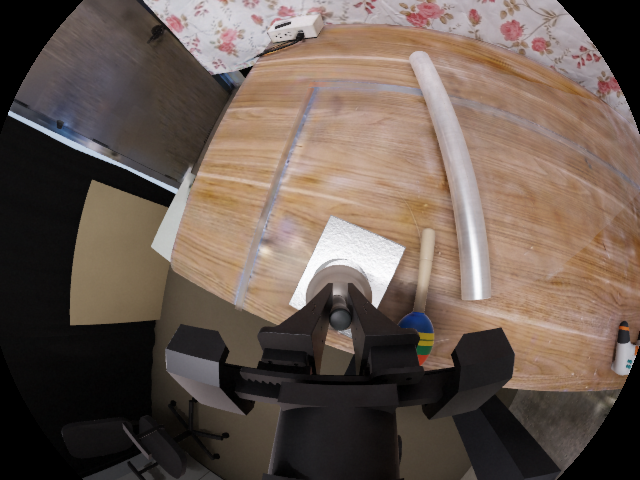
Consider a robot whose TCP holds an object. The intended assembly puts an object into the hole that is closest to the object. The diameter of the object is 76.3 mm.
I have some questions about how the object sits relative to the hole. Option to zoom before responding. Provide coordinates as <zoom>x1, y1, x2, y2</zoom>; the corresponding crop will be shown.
<zoom>210, 210, 410, 410</zoom>
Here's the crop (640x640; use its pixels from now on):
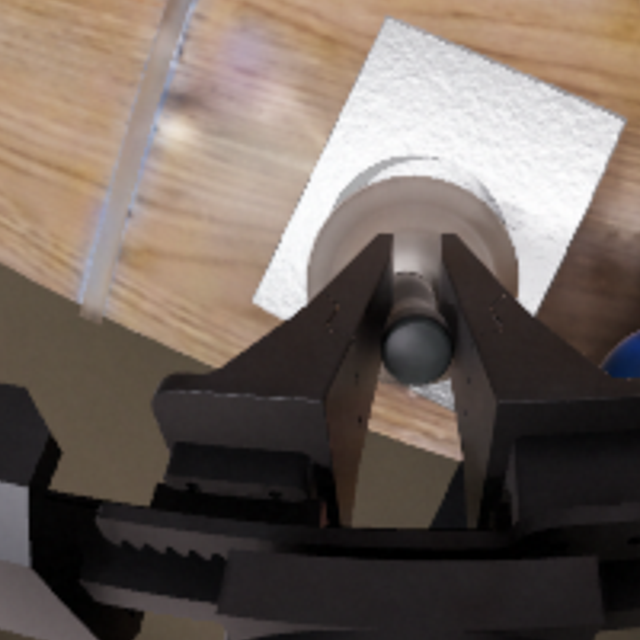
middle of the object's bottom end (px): x=412, y=281
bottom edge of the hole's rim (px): x=413, y=344
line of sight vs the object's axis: 6°

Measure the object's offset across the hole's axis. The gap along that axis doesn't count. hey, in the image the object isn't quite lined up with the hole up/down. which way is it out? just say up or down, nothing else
down

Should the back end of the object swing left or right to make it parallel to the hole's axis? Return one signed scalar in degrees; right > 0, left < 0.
-12

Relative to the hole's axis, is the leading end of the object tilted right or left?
left

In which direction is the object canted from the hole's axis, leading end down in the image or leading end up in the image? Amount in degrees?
up, 1°
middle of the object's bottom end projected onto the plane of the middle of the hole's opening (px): x=428, y=275
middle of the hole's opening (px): x=413, y=250

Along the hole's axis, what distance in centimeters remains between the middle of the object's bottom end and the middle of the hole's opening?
Hard to tell when looking along the axis: roughly 1.40 to 4.50 cm. A side view would help.
